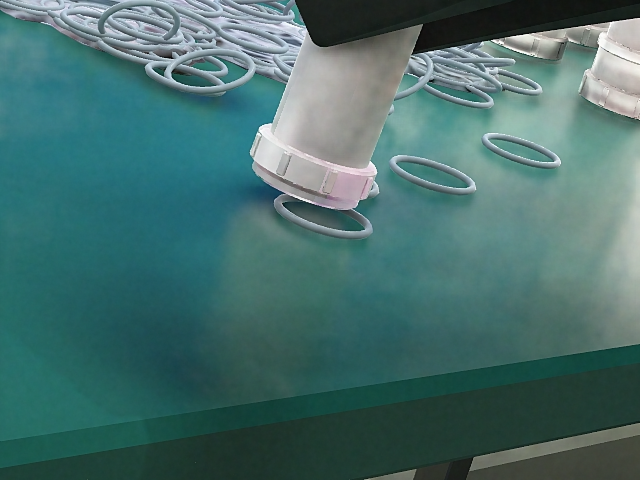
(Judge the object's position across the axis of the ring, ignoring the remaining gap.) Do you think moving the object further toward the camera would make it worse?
No
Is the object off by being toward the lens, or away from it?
Away from the lens, 5 mm.
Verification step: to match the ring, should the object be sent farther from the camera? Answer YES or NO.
NO
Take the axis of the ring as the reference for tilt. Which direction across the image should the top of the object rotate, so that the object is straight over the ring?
Left
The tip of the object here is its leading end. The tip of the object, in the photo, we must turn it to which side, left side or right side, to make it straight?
right
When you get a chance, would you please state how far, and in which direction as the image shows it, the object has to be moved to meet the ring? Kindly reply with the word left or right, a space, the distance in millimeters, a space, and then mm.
right 6 mm
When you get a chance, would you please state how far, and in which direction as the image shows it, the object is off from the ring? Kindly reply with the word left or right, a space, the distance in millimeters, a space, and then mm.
left 6 mm
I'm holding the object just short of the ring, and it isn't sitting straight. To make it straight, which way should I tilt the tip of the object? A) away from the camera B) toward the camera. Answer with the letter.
A
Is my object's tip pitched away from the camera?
No.
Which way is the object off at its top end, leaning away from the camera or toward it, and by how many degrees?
Away from the camera, 3°
